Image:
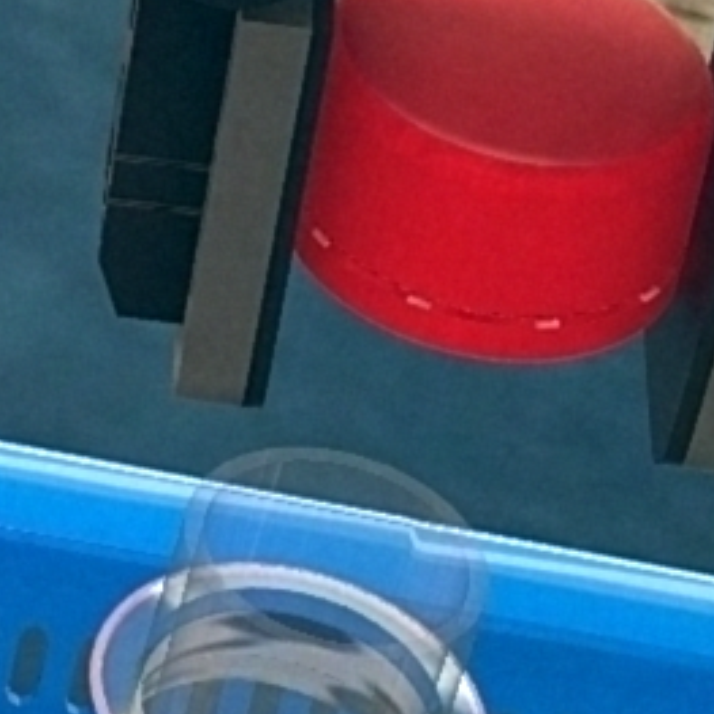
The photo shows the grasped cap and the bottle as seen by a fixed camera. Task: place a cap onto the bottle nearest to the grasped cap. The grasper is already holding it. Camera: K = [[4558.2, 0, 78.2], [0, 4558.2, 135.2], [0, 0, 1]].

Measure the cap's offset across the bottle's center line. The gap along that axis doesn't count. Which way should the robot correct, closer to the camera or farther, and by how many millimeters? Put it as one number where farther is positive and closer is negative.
-2.5 mm
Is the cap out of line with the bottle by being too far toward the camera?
No
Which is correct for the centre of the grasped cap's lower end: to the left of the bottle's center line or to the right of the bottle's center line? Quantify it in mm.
Right, 3.1 mm
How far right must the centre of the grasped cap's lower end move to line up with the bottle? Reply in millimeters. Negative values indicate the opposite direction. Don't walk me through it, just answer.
-3.1
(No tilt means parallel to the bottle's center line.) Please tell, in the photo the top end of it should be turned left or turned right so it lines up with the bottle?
right
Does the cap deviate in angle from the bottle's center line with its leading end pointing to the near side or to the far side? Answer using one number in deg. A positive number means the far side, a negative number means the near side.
2
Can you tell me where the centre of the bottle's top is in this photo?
(337, 550)
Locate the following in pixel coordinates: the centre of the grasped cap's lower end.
(479, 230)
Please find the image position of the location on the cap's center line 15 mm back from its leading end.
(518, 72)
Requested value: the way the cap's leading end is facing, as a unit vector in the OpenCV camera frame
[-0.14, 0.79, 0.60]
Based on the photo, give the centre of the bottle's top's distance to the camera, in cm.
36.3 cm
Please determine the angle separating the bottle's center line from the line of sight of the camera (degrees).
51°
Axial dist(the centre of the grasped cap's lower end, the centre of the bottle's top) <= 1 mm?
No
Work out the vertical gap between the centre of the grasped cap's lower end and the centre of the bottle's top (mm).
31.9 mm
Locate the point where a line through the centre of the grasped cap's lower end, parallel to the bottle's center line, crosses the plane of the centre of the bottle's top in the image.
(381, 543)
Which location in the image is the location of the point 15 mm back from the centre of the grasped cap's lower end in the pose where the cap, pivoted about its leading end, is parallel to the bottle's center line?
(529, 70)
